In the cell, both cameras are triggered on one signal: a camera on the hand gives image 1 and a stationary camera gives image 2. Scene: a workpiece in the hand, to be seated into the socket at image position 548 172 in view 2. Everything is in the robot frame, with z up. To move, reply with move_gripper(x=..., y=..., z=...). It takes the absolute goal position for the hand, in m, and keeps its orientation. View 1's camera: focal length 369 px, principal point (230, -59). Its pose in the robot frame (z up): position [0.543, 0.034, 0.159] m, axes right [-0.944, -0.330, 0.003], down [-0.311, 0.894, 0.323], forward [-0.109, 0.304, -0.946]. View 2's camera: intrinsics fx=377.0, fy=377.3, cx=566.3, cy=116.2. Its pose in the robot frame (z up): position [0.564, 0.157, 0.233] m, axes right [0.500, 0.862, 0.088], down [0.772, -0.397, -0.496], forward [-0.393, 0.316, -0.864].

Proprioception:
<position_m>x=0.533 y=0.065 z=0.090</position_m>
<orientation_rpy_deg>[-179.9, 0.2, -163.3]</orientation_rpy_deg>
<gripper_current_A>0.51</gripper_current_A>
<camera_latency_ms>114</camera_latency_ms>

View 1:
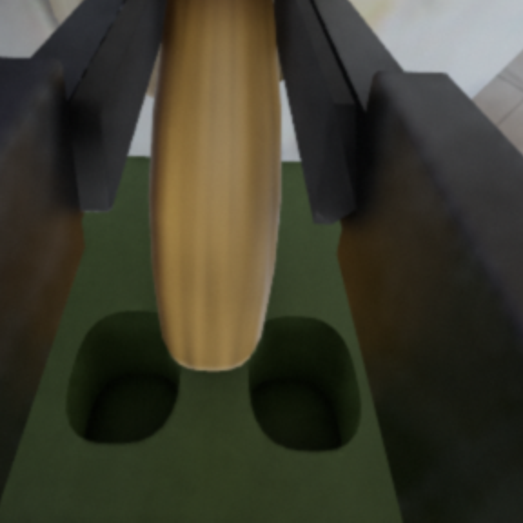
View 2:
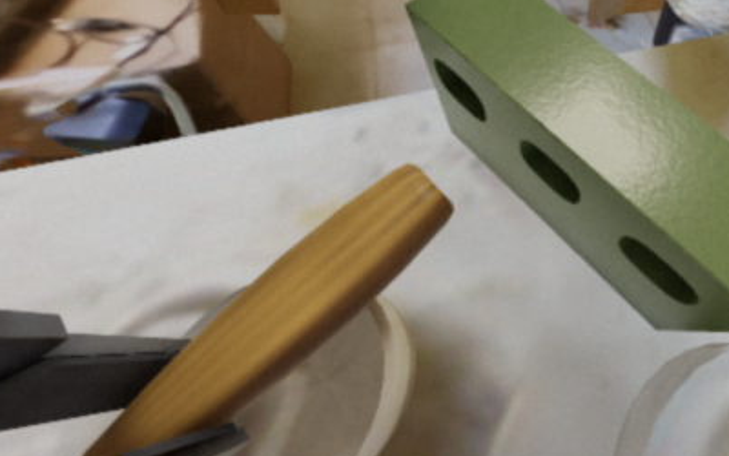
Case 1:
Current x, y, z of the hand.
x=0.533 y=0.065 z=0.090
